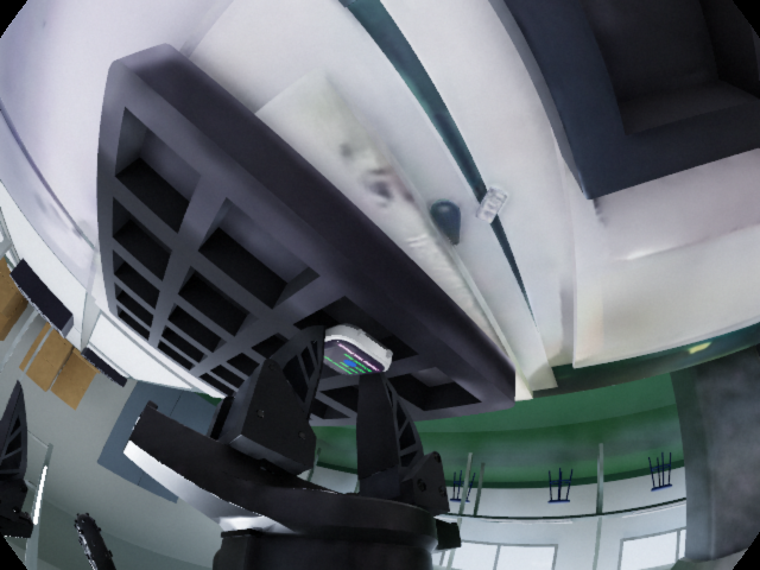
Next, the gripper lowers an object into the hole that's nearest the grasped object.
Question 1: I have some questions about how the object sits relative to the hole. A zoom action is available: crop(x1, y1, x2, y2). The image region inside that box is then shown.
crop(270, 200, 480, 410)
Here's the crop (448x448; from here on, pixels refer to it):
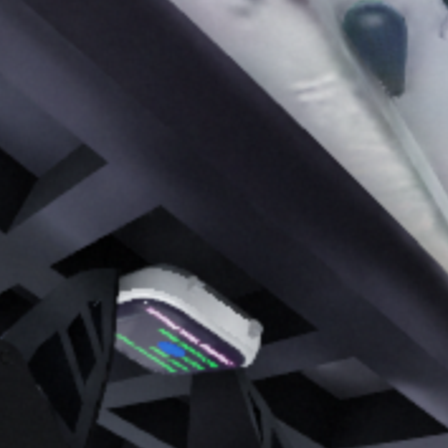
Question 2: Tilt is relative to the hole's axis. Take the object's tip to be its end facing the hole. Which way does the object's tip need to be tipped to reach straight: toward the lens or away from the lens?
Away from the lens, by 5°.
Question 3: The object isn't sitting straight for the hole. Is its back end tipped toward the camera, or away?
Away
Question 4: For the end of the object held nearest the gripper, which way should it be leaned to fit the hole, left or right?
right
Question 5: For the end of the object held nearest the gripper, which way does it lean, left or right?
left
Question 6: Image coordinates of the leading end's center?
x=174, y=304
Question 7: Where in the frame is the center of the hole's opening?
x=178, y=298
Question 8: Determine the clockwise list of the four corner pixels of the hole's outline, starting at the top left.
x=48, y=265, x=160, y=203, x=320, y=330, x=191, y=364
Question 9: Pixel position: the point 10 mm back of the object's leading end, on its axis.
x=161, y=336
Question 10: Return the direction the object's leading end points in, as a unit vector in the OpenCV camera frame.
[0.31, -0.75, 0.58]
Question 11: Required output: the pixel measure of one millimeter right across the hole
3.7
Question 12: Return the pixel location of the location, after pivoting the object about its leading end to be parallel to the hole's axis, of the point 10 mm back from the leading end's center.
x=163, y=336
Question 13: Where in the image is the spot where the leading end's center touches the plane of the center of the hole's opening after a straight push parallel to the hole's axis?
x=179, y=292
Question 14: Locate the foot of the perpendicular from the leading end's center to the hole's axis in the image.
x=174, y=310
